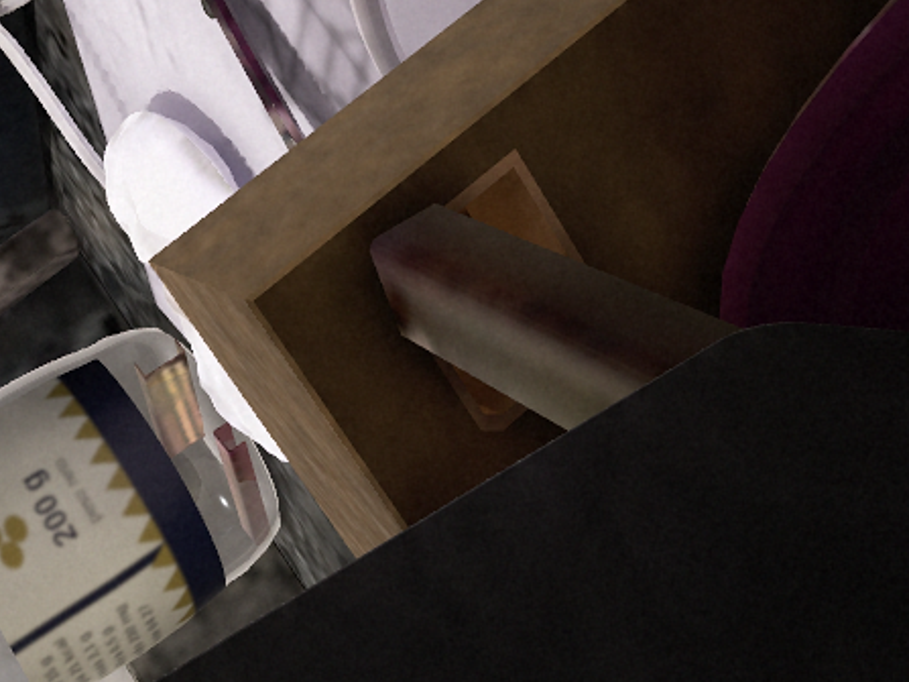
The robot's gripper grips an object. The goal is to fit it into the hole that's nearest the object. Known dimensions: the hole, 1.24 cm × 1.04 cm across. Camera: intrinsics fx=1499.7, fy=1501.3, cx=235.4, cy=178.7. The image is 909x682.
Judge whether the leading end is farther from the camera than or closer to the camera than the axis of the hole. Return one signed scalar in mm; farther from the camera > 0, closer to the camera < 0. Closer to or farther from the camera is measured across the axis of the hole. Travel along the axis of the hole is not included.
-6.7
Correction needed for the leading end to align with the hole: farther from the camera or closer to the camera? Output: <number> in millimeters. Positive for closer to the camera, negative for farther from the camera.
-6.7
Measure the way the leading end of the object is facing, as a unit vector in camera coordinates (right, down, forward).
[-0.41, -0.20, 0.89]
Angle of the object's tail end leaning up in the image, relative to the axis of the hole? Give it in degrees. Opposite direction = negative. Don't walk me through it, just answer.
-6
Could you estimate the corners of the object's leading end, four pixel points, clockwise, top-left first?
(366,242), (434,203), (469,301), (403,341)
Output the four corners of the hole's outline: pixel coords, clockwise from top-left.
(389,268), (513,166), (608,322), (490,425)
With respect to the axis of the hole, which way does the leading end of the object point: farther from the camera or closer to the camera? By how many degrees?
6° closer
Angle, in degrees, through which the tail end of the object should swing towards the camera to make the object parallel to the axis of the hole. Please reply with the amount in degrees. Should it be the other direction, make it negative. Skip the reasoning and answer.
6
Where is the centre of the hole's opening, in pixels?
(502,296)
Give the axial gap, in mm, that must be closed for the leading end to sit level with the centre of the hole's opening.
1.3 mm
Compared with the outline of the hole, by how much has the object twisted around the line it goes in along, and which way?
Clockwise, 9°.
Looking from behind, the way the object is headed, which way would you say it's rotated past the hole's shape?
Clockwise.
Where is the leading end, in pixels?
(419,272)
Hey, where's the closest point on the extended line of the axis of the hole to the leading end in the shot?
(513,299)
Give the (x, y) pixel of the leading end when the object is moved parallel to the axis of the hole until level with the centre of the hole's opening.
(409,270)
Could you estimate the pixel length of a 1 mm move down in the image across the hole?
16.1
